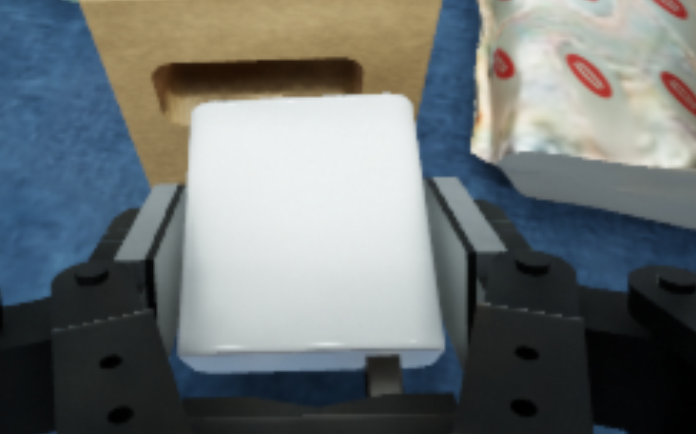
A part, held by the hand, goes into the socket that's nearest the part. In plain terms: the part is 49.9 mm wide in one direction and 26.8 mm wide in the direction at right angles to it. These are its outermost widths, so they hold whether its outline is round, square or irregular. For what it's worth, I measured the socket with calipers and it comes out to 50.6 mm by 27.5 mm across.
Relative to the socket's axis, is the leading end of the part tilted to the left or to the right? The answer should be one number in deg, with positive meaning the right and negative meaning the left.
0
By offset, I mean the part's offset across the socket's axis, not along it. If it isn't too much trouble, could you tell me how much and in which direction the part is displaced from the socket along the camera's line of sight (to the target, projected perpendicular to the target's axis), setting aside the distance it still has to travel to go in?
2.0 mm toward the camera
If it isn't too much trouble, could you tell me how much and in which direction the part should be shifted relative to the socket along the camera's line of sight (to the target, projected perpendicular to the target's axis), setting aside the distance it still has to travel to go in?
2.0 mm away from the camera
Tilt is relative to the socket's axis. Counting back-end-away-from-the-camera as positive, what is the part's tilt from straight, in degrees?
7 degrees
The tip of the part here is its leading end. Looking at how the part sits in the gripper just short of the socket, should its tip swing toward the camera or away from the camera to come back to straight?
Its tip should swing 7° away from the camera.
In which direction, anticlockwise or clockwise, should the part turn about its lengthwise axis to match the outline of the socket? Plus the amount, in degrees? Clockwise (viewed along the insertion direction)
Clockwise, 2°
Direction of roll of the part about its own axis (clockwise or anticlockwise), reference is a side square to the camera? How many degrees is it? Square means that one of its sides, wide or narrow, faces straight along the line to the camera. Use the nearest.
Anticlockwise, 1°
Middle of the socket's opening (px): (259, 93)
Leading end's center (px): (302, 121)
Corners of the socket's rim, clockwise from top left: (147, 63), (365, 56), (359, 120), (165, 125)
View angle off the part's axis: 65°
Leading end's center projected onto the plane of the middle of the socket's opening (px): (300, 88)
